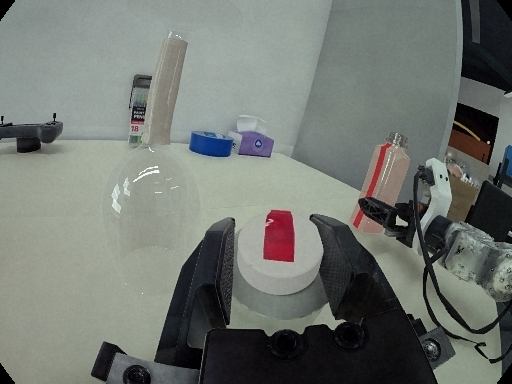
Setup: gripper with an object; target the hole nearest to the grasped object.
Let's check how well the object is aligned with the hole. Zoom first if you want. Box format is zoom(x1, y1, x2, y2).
zoom(190, 180, 350, 340)
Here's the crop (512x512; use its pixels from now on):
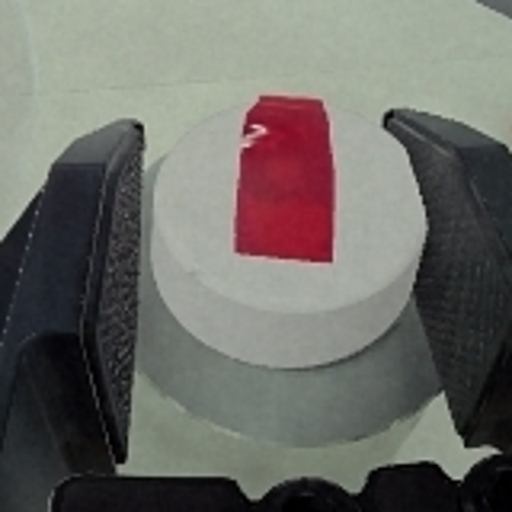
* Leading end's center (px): (286, 248)
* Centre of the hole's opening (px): (297, 259)
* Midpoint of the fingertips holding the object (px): (280, 124)
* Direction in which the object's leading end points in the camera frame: [0.01, 0.80, 0.60]
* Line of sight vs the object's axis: 35.3°
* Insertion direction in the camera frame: [-0.04, 0.77, 0.63]
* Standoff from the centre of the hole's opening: 1.08 cm
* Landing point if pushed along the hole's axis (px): (277, 284)
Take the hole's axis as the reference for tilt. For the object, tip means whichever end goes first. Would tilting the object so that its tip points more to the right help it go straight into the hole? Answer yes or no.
no
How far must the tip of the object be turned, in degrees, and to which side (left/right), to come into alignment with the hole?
3.4 degrees, left
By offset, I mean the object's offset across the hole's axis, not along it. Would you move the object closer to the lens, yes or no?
No
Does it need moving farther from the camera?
Yes.
